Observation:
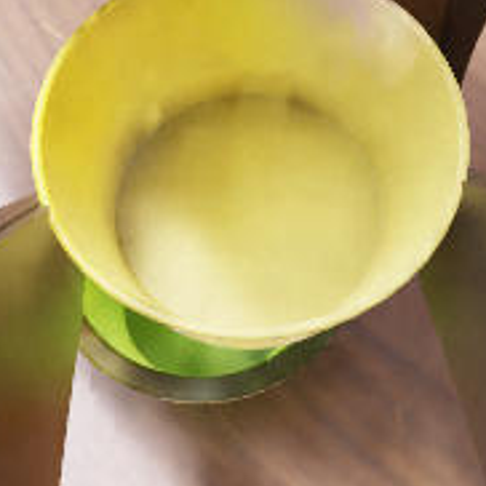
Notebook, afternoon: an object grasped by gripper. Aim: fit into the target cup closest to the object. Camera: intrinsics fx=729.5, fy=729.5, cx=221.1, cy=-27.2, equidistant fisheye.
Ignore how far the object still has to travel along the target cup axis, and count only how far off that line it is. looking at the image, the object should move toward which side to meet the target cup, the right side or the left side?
the left side

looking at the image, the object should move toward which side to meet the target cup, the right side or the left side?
the left side

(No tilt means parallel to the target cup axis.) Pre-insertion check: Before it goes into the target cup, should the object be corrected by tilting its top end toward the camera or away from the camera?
Its top end should be tilted 3° away from the camera.

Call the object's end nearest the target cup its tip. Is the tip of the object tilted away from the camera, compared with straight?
Yes

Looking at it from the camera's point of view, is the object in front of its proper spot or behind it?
front
